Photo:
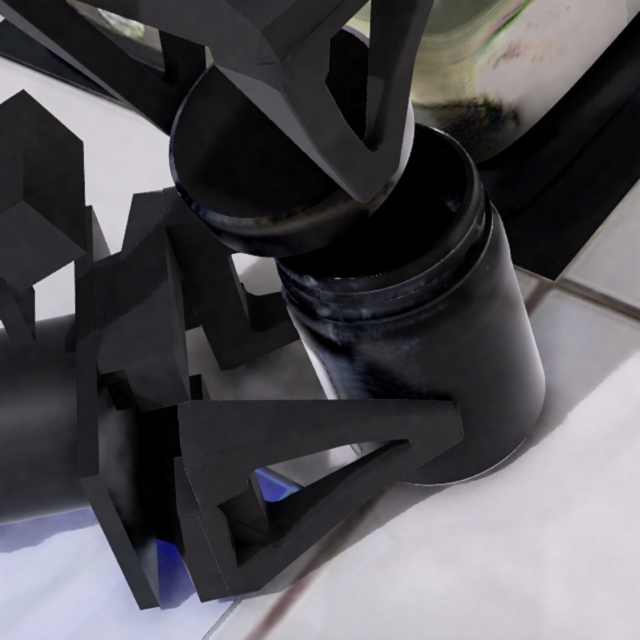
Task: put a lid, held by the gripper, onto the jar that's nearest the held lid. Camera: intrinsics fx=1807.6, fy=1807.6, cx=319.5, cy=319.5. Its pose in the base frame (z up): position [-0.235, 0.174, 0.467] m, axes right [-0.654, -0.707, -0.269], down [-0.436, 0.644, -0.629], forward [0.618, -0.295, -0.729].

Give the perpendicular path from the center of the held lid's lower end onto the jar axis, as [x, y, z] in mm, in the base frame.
[-17.8, -4.4, 0.0]
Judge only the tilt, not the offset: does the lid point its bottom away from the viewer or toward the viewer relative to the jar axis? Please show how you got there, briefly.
Bottom at [302, 153]
10 mm back along its center line: [286, 132]
If it were straight, that would be at [291, 126]
The difference has a component of 2.8 px toward the viewer
At about 2.5 px/mm, that's 2.8 / 2.5 = 1.1 mm
Its tail end leans asin(1.1 / 10) = 6° that way, so its bottom points away from the viewer
=> Away
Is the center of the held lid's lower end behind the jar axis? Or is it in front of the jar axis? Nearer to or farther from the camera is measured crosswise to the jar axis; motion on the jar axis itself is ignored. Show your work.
Bottom at [302, 153], jar at [368, 196]
Gap along the axis ≈ 10.8 mm
Pushed straight on, it lands at [313, 180]
Its miss has a component of 34.4 px away from the viewer
Scale that way ≈ 2.55 px/mm
Offset = 34.4 / 2.55 = 13.5 mm
=> Behind
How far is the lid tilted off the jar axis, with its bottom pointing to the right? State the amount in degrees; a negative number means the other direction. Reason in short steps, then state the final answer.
Bottom at [302, 153]
10 mm back along its center line: [286, 132]
If it were straight, that would be at [291, 126]
The difference has a component of 6.9 px to the left
At about 3.81 px/mm, that's 6.9 / 3.81 = 1.8 mm
Its tail end leans asin(1.8 / 10) = 10° that way, so its bottom points to the right
=> 10
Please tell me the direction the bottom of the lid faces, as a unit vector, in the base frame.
[0.01, -0.21, -0.98]
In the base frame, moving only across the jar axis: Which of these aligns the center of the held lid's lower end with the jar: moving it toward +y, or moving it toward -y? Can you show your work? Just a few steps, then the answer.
Move to the right ≈ 12.4 mm, along [-0.48, -0.88, 0.00]
Move away from the viewer ≈ -13.5 mm, along [0.88, -0.48, 0.00]
y: 12.4 × -0.88 + -13.5 × -0.48 = -4.4 mm
=> -y
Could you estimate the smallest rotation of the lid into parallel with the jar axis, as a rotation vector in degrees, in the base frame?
[12, 1, 0]
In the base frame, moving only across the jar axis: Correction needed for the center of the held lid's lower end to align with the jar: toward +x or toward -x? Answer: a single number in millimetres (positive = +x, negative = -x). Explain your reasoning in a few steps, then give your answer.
Move to the right ≈ 12.4 mm, along [-0.48, -0.88, 0.00]
Move away from the viewer ≈ -13.5 mm, along [0.88, -0.48, 0.00]
x: 12.4 × -0.48 + -13.5 × 0.88 = -17.8 mm
=> -17.8
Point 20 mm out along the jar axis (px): [349, 143]
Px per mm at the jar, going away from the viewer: 2.6
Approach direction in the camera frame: [0.27, 0.63, 0.73]
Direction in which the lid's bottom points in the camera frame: [0.41, 0.47, 0.78]
